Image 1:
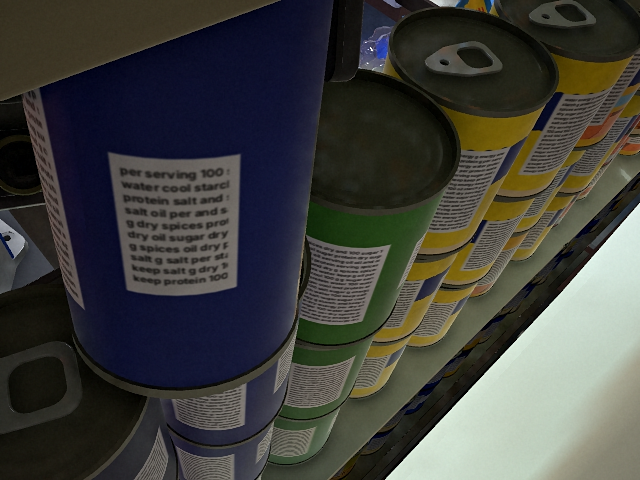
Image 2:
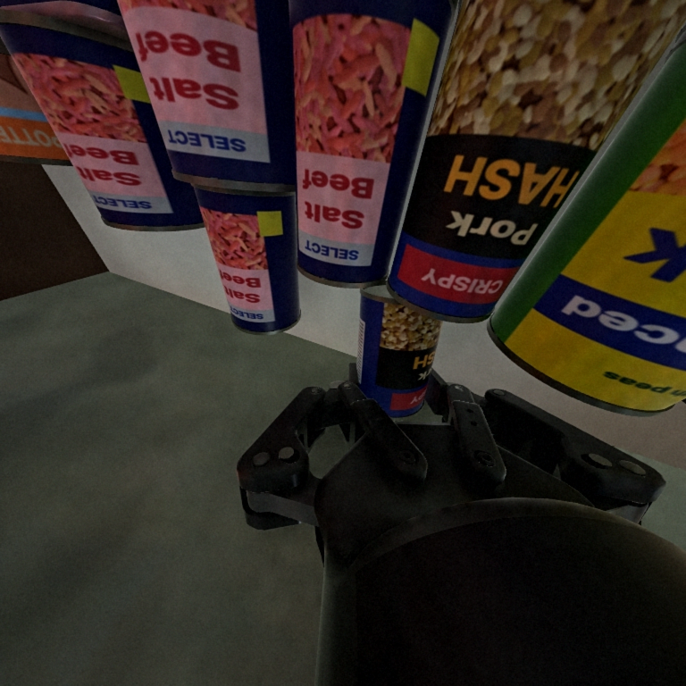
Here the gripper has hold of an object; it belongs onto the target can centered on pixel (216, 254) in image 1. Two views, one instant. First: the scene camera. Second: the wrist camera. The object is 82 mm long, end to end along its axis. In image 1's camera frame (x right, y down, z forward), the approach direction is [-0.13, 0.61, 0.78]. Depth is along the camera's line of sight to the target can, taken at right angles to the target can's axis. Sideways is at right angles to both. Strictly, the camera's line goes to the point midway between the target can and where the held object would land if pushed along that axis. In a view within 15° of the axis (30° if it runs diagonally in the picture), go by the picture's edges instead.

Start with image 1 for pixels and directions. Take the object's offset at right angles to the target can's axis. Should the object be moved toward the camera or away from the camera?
away from the camera
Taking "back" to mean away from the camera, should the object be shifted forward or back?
back
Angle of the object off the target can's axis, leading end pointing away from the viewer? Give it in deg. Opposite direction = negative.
-14.0
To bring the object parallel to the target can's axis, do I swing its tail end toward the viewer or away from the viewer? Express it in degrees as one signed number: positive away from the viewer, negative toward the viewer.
-14.0
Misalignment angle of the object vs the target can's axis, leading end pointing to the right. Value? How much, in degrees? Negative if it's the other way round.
-1.3
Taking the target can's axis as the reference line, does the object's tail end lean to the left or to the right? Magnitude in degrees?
right, 1.3°
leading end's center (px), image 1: (189, 307)
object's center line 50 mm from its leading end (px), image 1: (181, 118)
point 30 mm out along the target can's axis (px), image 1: (214, 179)
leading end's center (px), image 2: (403, 288)
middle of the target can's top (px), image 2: (436, 294)
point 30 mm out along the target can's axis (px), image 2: (417, 338)
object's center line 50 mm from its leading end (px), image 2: (393, 359)
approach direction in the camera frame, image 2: [0.09, -0.76, -0.65]
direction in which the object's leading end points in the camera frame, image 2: [0.02, -0.89, -0.45]
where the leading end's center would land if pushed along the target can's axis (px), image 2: (406, 278)
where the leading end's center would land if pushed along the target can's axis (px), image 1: (190, 320)
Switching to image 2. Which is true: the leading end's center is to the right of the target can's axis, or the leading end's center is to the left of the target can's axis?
left
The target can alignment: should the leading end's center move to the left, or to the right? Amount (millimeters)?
right, 17.7 mm
